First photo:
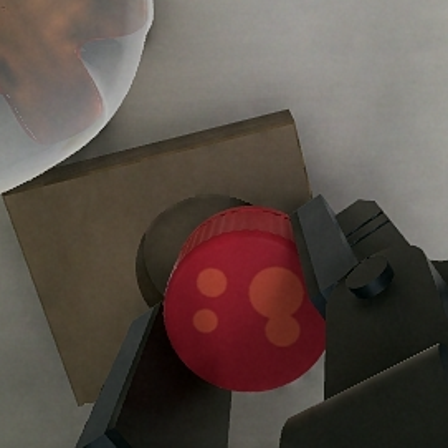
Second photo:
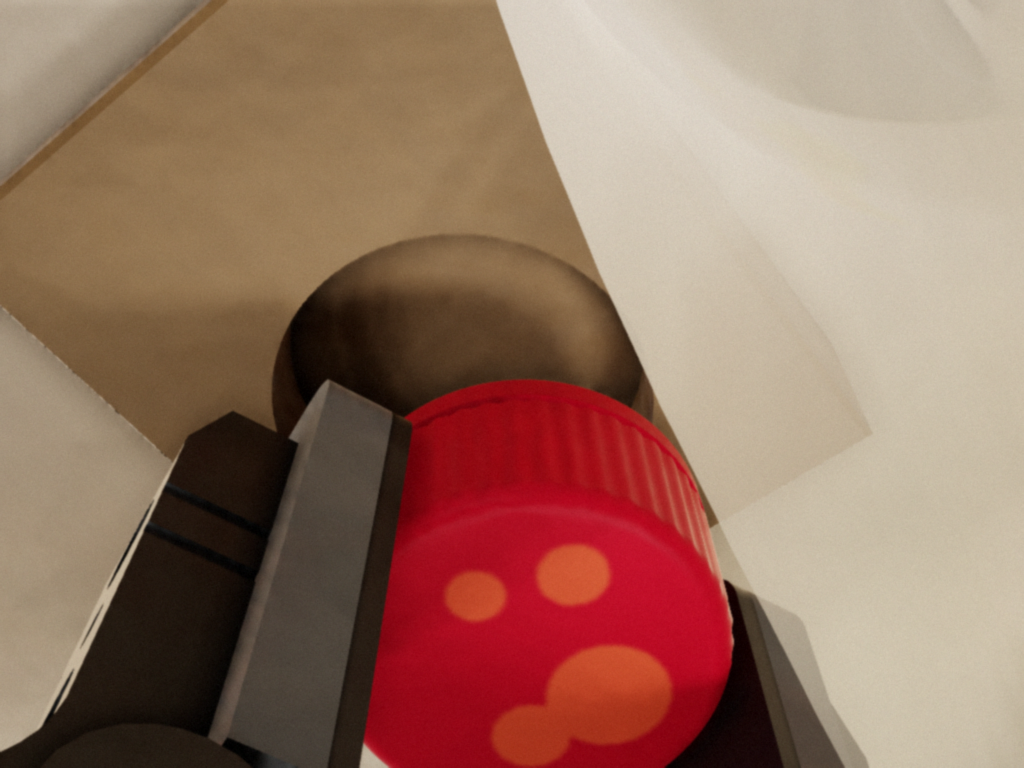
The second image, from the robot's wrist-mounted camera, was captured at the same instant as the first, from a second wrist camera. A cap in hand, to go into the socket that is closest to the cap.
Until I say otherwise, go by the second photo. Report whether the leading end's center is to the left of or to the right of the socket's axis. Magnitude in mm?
Right, 5.4 mm
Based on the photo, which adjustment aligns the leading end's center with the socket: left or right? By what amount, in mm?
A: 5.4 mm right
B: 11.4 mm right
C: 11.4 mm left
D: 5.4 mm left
D
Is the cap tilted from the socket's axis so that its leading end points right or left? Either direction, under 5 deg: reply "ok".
ok
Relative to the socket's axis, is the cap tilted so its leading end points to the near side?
No
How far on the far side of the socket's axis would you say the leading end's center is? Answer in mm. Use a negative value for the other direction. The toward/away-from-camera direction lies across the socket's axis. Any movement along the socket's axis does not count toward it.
+6.3
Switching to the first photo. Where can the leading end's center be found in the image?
(252, 279)
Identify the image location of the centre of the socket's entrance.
(213, 269)
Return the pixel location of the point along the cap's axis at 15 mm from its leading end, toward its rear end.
(247, 314)
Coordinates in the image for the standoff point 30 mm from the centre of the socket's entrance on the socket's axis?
(201, 349)
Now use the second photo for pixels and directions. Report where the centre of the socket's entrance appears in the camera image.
(462, 410)
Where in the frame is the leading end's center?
(522, 540)
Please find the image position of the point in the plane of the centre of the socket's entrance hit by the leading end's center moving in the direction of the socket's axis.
(522, 473)
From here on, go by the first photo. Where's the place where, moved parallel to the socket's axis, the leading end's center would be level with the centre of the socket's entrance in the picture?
(251, 259)
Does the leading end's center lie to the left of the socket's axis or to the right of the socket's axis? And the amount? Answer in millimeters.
Right, 7.9 mm
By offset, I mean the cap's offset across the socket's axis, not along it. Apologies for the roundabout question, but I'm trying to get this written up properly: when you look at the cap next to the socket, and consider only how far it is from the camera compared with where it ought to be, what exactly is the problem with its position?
It's too close to the camera
